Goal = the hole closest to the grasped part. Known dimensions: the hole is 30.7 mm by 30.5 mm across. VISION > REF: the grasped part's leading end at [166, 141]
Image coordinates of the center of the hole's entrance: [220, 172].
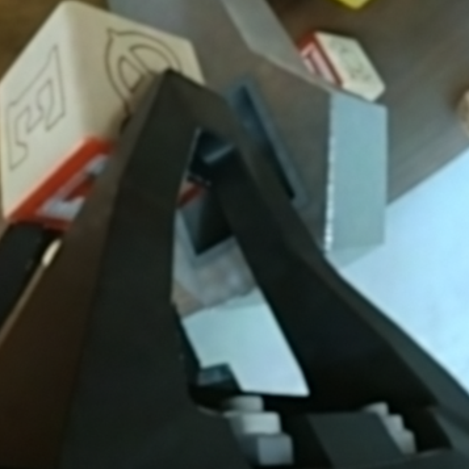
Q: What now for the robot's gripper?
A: Swing the grasped part's tail end 8 degrees closer to the camera, pivoting on its leading end. Shift the grasped part 4.7 mm down in the image and 5.1 mm farther from the camera. Then push it straight in.
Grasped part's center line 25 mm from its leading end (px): [55, 115]
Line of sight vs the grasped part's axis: 53 degrees
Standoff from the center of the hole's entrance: 24.2 mm
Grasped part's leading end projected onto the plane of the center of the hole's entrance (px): [241, 155]
